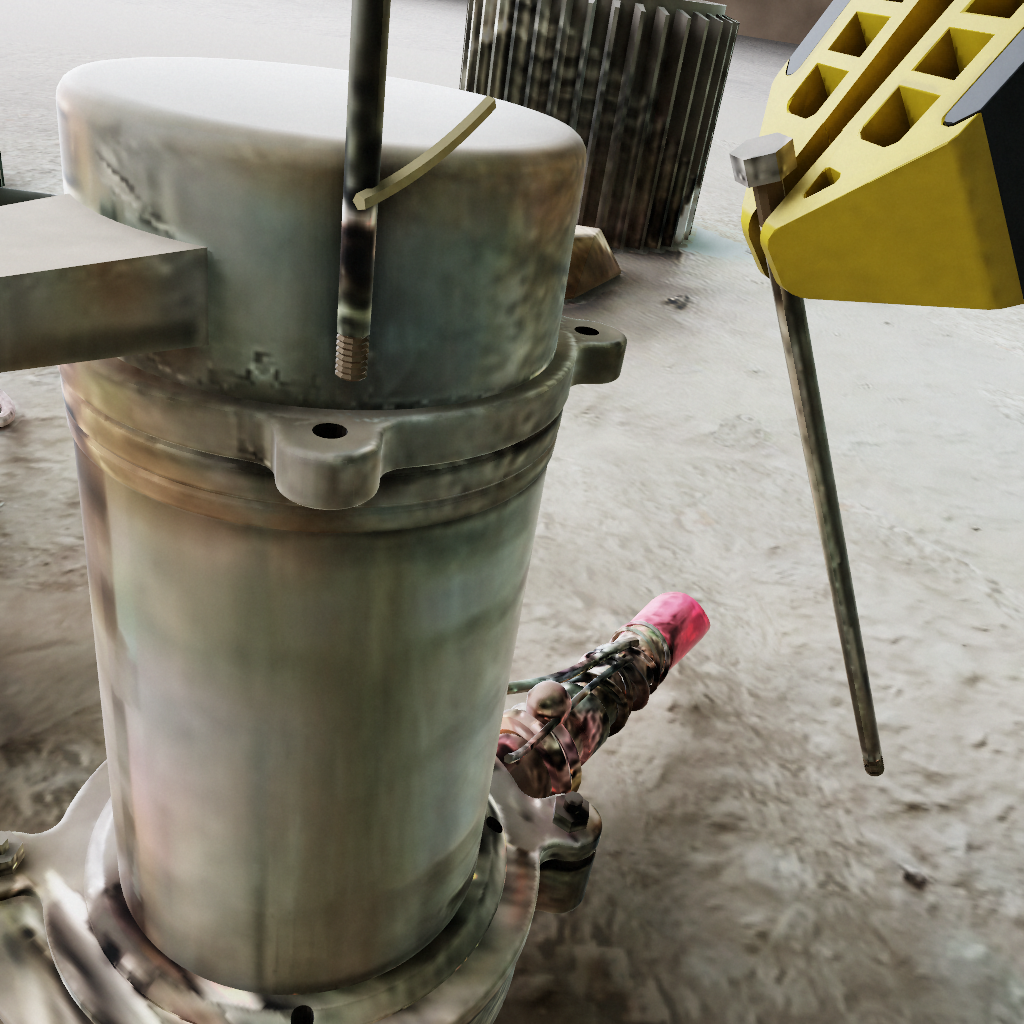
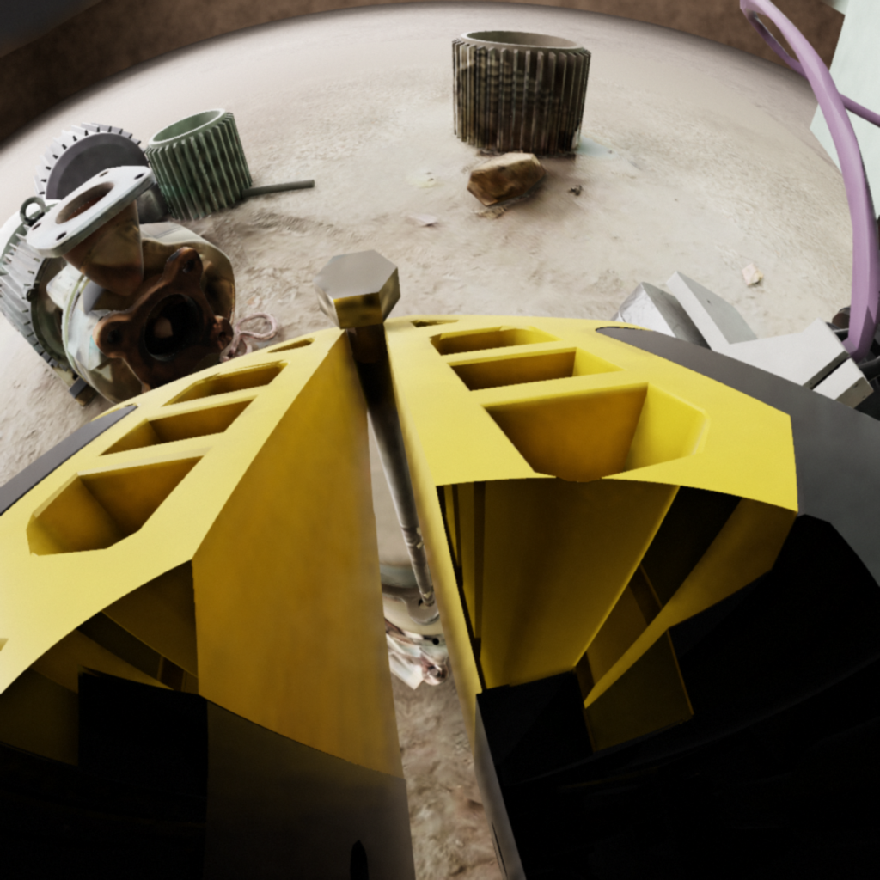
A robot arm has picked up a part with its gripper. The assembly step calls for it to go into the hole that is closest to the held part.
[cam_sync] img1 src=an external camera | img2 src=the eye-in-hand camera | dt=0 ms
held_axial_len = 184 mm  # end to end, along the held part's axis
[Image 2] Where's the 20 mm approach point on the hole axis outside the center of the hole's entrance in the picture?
(421, 595)
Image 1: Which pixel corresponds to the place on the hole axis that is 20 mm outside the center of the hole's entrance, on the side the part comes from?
(334, 317)
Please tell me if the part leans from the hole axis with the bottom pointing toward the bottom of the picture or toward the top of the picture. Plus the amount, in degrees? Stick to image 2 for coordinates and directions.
down, 0.7 degrees
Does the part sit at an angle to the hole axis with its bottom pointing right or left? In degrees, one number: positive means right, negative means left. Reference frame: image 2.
0.2
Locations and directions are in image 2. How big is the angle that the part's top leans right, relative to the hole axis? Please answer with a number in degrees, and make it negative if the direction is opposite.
-0.2
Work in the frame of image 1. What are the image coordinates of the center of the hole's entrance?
(329, 430)
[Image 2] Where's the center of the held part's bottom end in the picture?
(429, 601)
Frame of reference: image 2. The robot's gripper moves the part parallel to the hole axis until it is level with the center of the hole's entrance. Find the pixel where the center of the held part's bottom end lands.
(430, 605)
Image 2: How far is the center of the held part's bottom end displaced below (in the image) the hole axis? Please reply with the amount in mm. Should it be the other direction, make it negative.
1.0
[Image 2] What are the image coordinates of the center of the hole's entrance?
(424, 603)
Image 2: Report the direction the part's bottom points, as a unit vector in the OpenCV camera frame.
[0.03, 0.53, 0.85]
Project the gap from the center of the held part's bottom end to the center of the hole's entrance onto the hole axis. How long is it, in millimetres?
10.8 mm
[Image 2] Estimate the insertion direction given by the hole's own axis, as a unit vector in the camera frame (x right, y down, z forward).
[0.03, 0.52, 0.85]
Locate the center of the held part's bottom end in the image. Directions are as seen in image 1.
(351, 376)
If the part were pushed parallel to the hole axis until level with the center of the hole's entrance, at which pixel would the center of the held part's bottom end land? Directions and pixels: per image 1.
(347, 435)
